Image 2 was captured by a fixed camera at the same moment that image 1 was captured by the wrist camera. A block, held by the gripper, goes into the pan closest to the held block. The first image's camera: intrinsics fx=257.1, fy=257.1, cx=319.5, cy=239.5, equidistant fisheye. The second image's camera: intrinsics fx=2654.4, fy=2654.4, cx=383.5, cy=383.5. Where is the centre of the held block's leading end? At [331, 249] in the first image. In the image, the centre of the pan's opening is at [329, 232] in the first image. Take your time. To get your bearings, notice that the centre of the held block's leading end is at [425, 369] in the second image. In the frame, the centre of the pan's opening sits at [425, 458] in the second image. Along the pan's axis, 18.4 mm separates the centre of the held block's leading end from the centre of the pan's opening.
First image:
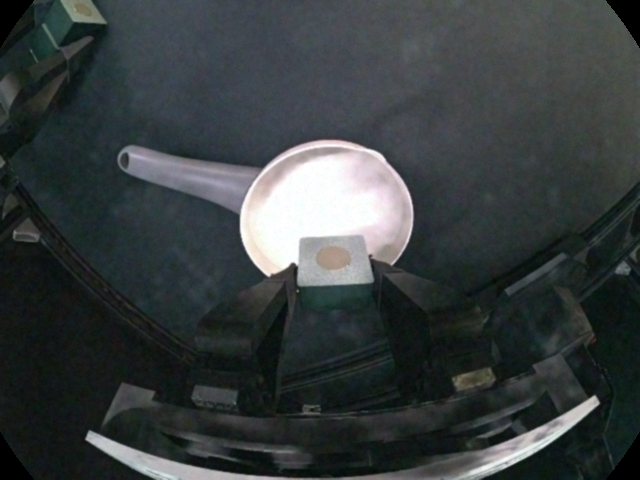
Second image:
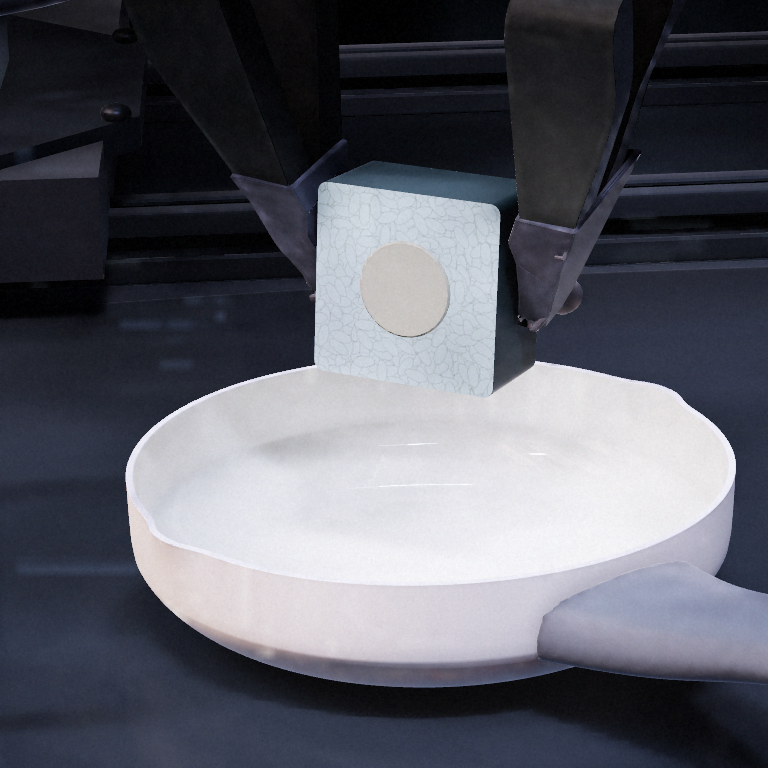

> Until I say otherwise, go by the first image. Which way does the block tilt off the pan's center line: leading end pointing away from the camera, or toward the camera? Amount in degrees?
4° toward
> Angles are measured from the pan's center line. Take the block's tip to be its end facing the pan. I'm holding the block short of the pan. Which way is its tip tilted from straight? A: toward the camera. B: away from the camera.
A
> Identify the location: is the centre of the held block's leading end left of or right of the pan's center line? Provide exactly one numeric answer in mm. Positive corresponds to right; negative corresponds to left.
-0.1
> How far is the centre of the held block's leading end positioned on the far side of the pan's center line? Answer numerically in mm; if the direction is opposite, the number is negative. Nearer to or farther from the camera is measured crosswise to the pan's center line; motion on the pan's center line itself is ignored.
-0.2
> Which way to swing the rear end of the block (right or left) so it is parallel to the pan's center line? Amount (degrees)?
1° right
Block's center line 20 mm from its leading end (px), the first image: [333, 274]
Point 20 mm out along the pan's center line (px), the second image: [424, 361]
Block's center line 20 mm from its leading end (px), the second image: [428, 268]
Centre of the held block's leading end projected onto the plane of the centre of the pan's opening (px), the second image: [426, 459]
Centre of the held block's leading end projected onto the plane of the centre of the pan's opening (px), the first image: [329, 232]
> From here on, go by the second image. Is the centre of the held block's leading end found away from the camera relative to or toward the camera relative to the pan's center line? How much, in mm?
0.2 mm toward
